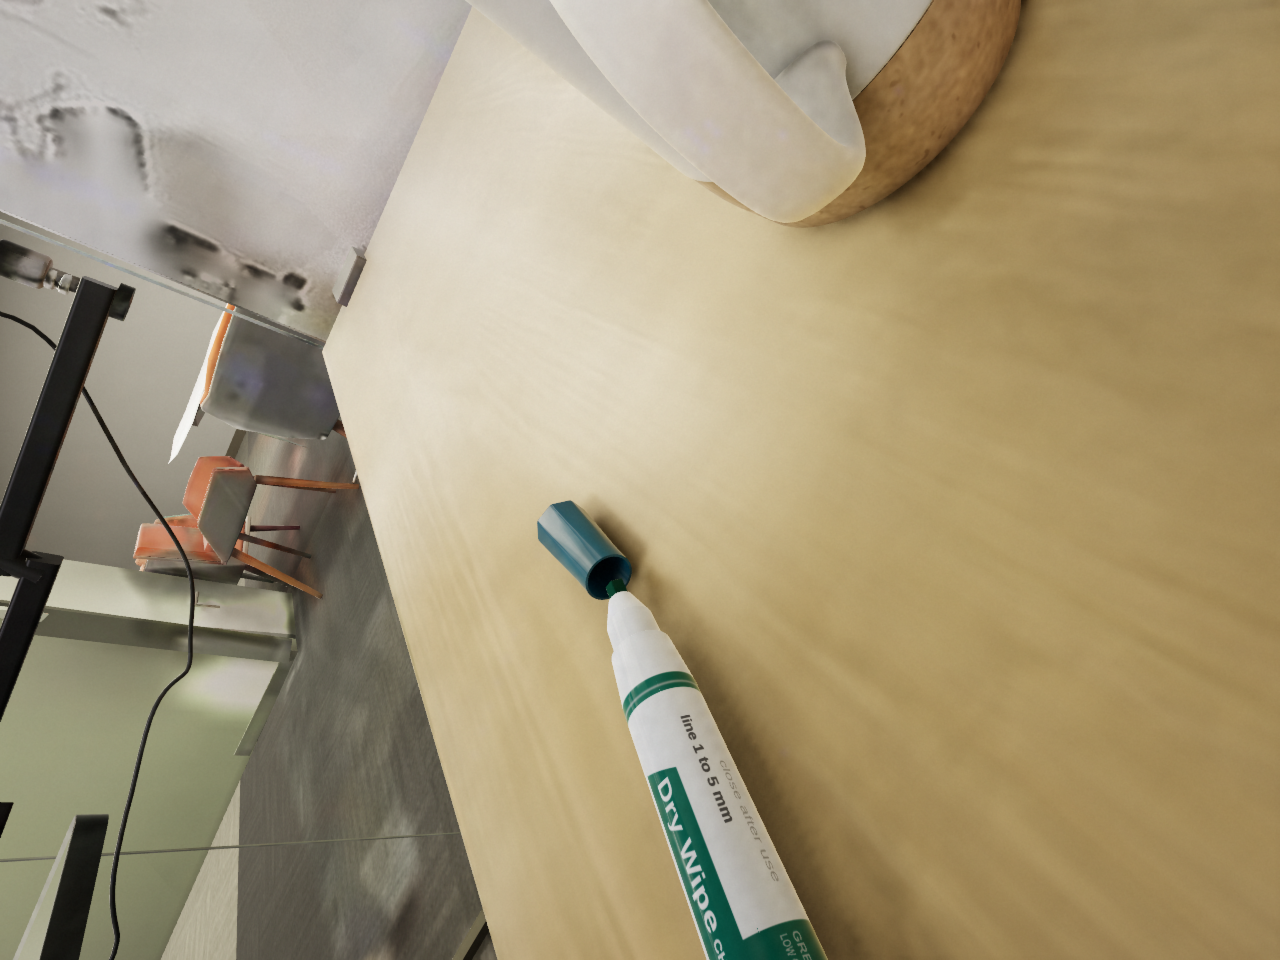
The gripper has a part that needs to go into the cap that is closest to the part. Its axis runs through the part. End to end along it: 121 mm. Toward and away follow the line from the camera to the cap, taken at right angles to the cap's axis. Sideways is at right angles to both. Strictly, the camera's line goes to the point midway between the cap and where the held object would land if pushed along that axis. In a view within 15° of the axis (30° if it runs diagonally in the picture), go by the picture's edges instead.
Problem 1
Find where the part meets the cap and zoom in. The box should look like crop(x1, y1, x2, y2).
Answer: crop(550, 480, 690, 620)
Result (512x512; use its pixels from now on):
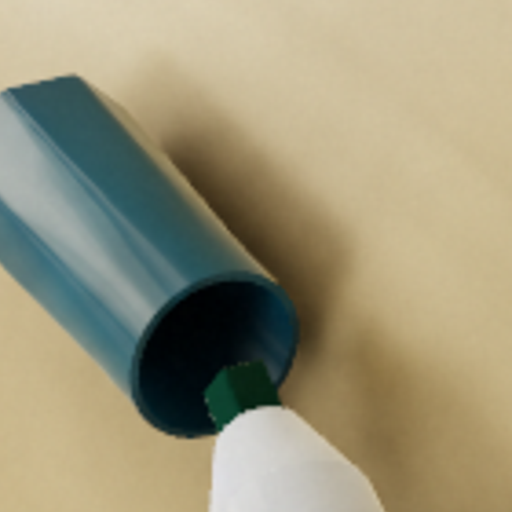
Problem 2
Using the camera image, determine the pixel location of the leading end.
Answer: (238, 366)
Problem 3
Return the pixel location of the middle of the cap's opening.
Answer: (216, 356)
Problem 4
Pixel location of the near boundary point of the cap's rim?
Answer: (171, 307)
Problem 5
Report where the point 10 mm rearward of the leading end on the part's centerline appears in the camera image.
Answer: (278, 465)
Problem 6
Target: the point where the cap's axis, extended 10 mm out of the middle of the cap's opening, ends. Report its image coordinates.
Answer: (276, 423)
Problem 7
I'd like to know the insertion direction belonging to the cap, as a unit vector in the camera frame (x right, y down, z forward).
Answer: [-0.48, -0.37, 0.79]
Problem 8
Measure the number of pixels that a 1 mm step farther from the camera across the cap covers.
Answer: 9.9
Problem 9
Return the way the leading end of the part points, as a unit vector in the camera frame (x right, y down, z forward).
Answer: [-0.32, -0.59, 0.74]
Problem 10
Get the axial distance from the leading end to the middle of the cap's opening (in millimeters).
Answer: 5.3 mm
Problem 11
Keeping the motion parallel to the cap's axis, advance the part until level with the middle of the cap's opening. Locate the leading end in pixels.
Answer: (206, 331)
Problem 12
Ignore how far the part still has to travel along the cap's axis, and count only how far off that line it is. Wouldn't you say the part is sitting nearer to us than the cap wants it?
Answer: Yes
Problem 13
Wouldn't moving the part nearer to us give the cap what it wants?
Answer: No
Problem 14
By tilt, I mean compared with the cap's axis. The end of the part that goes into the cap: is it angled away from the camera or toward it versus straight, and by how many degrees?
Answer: Toward the camera, 5°
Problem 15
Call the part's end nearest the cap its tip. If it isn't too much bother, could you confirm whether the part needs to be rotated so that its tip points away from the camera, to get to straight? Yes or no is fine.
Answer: Yes
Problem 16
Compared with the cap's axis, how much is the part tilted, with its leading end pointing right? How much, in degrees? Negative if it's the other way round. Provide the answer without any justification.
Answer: 15
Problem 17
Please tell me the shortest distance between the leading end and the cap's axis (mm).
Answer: 2.5 mm
